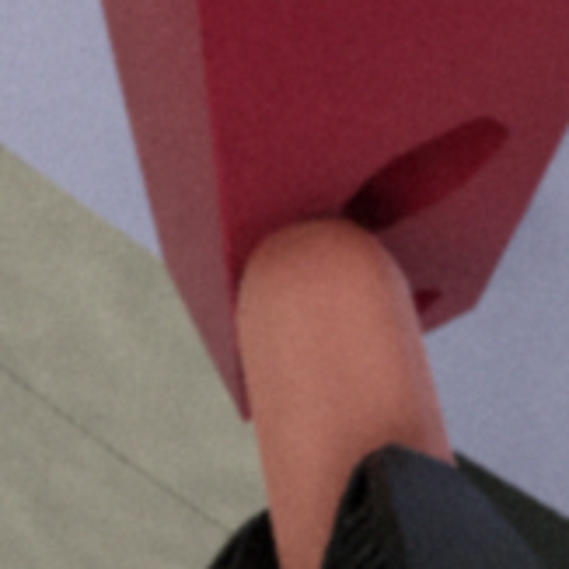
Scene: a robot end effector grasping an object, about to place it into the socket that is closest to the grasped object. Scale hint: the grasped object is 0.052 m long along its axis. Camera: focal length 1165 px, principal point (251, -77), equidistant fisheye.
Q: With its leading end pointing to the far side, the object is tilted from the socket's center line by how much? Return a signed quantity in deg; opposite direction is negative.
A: +10
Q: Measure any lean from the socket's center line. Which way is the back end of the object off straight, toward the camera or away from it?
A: Toward the camera, by 10°.
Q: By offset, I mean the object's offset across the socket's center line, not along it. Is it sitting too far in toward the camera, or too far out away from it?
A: Too far in toward the camera
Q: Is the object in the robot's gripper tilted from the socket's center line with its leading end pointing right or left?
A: right
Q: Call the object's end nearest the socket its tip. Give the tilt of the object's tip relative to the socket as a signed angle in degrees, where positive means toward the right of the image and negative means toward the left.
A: +14°
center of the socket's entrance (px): (422, 179)
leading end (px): (308, 242)
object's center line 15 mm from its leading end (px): (333, 355)
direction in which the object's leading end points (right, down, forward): [-0.17, -0.73, 0.66]
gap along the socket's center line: 1.8 mm
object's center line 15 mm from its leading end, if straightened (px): (367, 347)
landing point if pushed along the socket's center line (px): (302, 230)
